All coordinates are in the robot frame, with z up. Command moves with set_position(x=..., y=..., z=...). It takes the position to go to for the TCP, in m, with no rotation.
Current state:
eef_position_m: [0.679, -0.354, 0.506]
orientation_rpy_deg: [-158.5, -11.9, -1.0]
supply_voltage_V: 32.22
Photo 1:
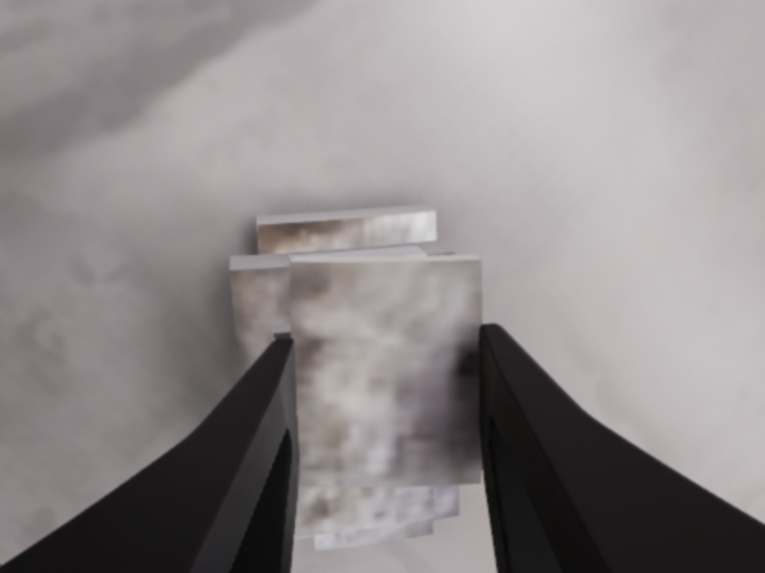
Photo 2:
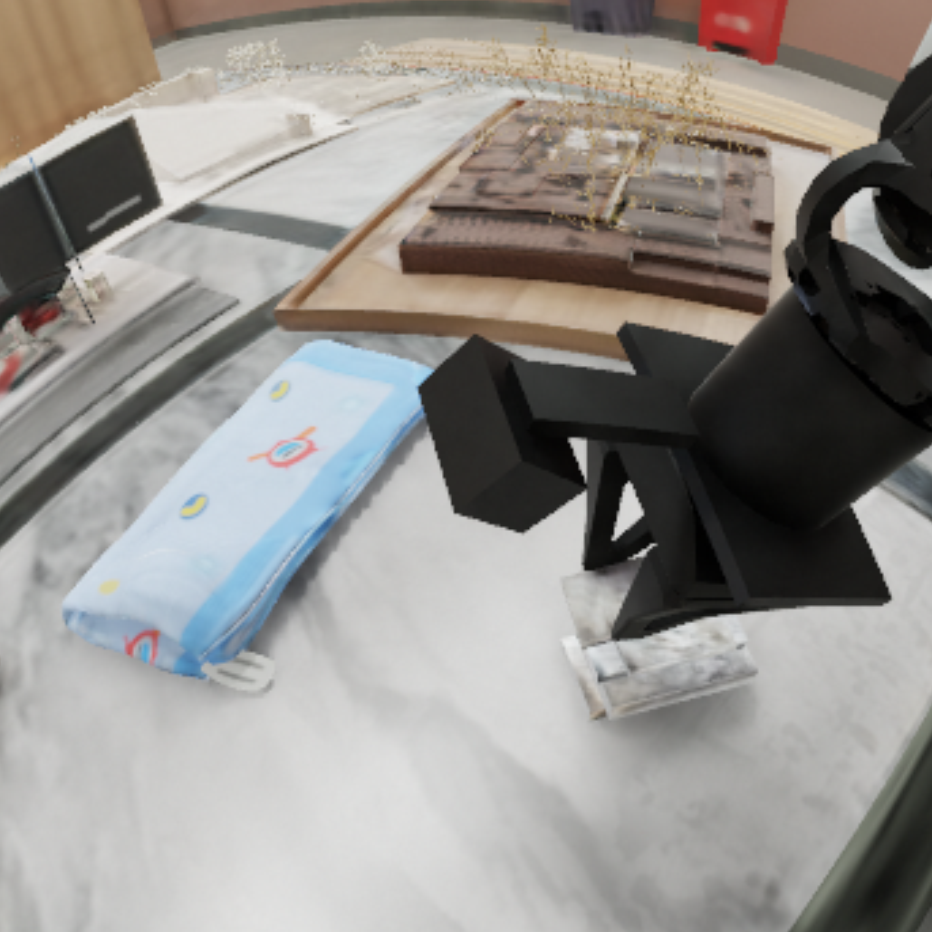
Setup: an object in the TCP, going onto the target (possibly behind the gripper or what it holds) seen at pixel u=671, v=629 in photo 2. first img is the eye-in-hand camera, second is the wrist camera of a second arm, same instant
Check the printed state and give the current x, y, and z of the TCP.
[0.679, -0.354, 0.506]
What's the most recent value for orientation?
[-158.5, -11.9, -1.0]
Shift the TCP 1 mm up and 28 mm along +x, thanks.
set_position(x=0.707, y=-0.354, z=0.507)
